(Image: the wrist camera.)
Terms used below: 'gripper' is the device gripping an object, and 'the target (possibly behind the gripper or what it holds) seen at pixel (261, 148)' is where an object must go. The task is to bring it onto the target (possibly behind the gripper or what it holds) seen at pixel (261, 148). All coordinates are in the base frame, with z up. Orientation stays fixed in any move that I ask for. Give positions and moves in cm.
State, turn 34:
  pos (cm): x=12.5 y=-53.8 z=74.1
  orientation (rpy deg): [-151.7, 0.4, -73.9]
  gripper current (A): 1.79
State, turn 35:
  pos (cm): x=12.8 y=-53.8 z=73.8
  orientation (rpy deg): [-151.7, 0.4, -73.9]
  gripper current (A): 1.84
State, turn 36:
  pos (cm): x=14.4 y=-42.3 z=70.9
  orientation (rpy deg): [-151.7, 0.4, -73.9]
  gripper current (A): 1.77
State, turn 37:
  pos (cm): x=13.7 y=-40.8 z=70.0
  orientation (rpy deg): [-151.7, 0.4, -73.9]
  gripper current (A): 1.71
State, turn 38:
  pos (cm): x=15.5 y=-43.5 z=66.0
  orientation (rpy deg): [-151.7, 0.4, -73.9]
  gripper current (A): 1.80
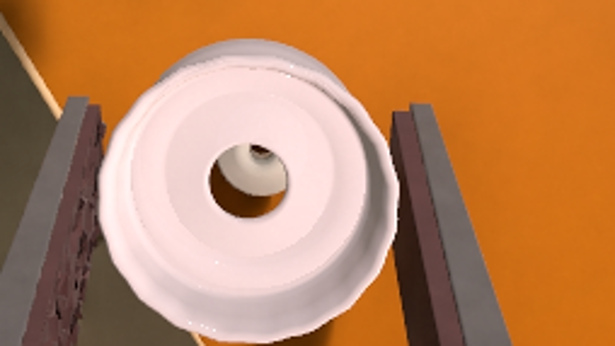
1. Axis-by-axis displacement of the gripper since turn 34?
x=3.0 y=10.3 z=-8.1
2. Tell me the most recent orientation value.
[-151.7, 0.4, -73.9]
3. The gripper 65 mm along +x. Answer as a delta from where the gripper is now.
x=6.5 y=0.0 z=0.0
